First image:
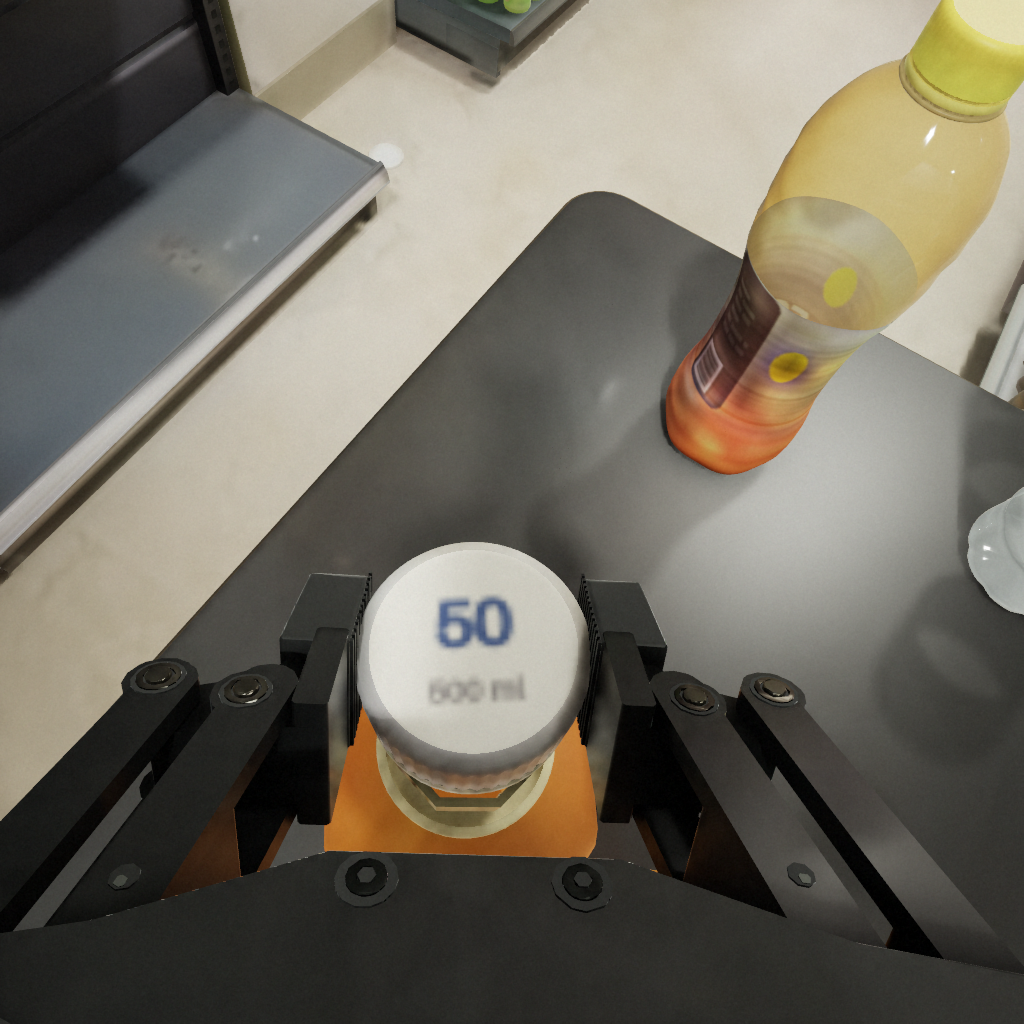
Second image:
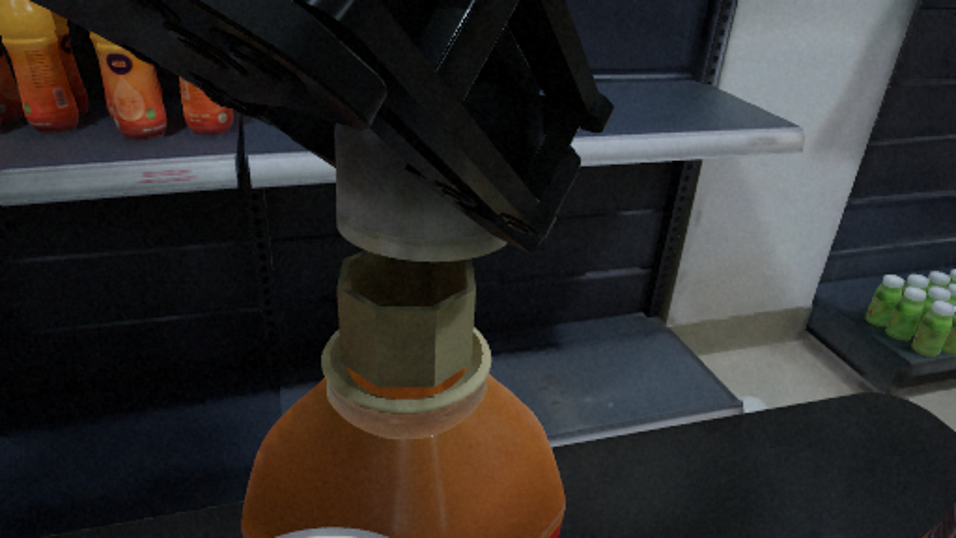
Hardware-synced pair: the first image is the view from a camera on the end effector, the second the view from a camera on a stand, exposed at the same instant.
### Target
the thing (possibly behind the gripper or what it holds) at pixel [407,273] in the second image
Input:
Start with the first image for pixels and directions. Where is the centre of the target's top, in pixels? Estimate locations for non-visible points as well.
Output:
(470, 725)
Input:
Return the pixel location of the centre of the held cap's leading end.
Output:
(471, 684)
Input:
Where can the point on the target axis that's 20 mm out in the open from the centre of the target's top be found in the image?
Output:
(476, 705)
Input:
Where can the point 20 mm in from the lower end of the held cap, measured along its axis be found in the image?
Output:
(474, 646)
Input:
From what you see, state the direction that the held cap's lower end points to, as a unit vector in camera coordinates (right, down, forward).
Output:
[-0.07, 0.46, 0.88]
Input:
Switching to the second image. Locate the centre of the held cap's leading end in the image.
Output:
(426, 224)
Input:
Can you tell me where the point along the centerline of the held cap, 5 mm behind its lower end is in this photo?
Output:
(427, 198)
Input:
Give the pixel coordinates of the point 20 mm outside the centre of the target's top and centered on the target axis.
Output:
(407, 172)
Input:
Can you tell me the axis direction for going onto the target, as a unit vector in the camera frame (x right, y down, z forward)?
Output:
[-0.05, 0.87, 0.50]
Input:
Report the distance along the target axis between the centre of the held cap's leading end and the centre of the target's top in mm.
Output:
8.4 mm
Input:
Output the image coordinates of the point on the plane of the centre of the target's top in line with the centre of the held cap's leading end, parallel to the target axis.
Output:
(425, 263)
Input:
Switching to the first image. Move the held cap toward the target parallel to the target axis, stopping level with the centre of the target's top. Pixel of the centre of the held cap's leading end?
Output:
(469, 694)
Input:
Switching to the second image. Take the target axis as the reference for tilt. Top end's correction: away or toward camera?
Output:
toward
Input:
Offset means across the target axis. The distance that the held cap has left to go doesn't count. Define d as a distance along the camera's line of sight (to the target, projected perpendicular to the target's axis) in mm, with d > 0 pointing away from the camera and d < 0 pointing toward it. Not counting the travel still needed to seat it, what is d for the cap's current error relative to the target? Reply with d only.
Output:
3.8
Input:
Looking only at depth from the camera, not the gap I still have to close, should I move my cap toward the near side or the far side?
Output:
Toward the near side.
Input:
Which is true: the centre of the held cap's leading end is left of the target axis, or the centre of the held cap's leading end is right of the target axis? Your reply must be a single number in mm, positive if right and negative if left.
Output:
3.4
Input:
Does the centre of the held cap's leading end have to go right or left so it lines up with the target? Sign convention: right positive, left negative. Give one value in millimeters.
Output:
-3.4
